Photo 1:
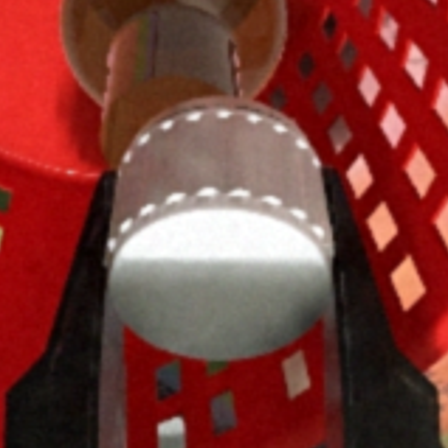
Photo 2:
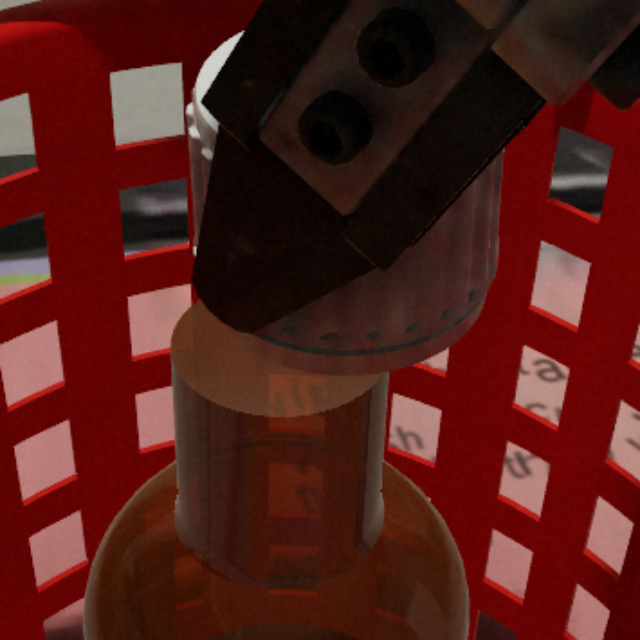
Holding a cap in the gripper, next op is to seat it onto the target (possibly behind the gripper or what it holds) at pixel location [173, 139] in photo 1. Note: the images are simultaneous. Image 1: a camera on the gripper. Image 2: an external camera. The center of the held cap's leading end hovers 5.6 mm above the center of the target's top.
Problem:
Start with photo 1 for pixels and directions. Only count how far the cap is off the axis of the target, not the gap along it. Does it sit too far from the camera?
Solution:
Yes.

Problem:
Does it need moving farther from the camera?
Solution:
No.

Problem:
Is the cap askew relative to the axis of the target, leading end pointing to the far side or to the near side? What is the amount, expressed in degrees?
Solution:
0 degrees

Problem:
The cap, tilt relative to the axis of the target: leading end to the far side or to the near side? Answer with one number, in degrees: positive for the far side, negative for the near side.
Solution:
0

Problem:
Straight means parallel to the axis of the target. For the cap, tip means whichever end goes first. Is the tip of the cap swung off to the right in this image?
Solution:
Yes.

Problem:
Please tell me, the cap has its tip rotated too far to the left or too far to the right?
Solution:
Too far to the right.
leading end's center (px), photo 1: (220, 176)
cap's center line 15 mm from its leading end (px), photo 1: (220, 240)
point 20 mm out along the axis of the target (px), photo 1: (174, 221)
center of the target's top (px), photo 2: (281, 343)
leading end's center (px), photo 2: (347, 281)
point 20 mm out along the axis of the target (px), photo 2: (283, 191)
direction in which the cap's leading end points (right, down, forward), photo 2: [-0.05, 0.74, 0.67]
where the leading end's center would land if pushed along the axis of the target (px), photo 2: (345, 321)
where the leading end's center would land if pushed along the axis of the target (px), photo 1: (218, 155)
